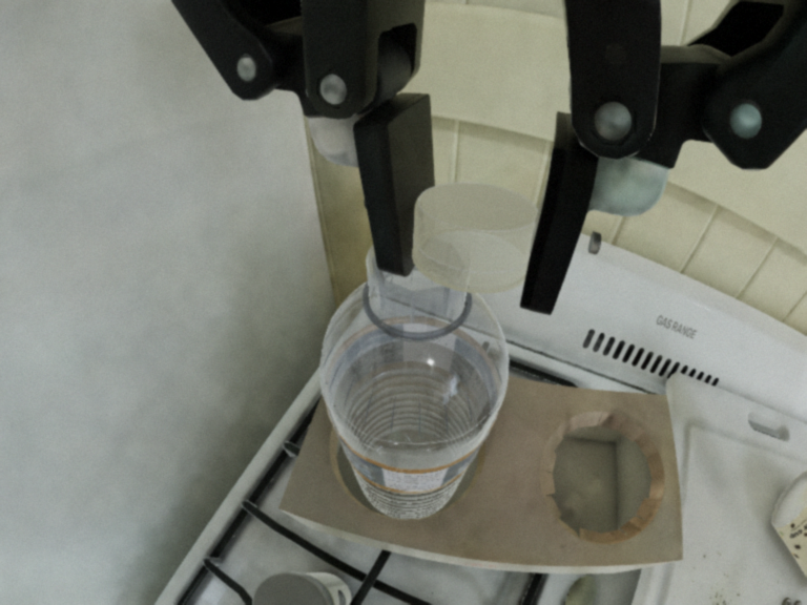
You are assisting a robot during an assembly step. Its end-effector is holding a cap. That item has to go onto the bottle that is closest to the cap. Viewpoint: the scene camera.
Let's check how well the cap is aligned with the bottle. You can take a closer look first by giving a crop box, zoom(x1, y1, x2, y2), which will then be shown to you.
zoom(350, 140, 650, 440)
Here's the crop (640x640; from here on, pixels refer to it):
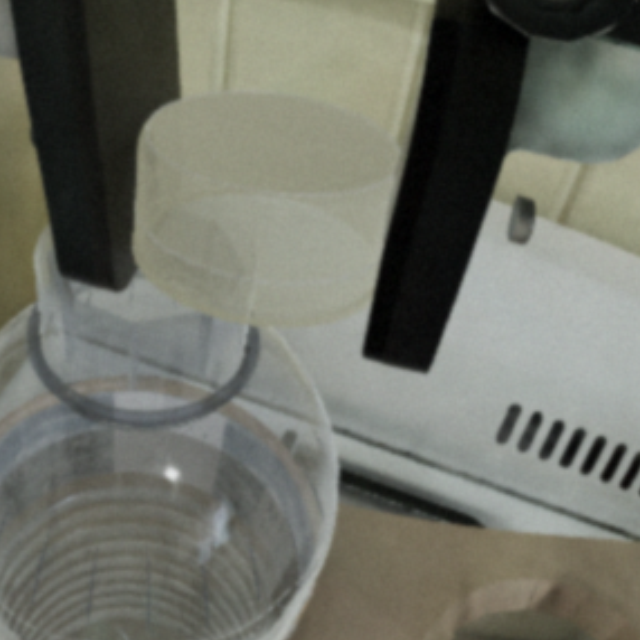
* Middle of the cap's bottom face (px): (261, 248)
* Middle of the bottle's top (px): (146, 261)
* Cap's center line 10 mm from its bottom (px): (271, 163)
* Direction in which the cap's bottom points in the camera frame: [0.01, 0.77, 0.64]
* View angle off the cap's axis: 59°
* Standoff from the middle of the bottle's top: 0.4 cm
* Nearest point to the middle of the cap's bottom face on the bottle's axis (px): (147, 235)
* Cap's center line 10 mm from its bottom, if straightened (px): (274, 170)
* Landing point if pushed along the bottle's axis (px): (257, 274)

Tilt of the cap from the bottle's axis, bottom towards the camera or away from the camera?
Towards

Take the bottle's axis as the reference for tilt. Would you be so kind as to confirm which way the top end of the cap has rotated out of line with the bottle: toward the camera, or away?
Away

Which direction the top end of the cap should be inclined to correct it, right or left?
It should be inclined to the right.
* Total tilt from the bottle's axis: 8°
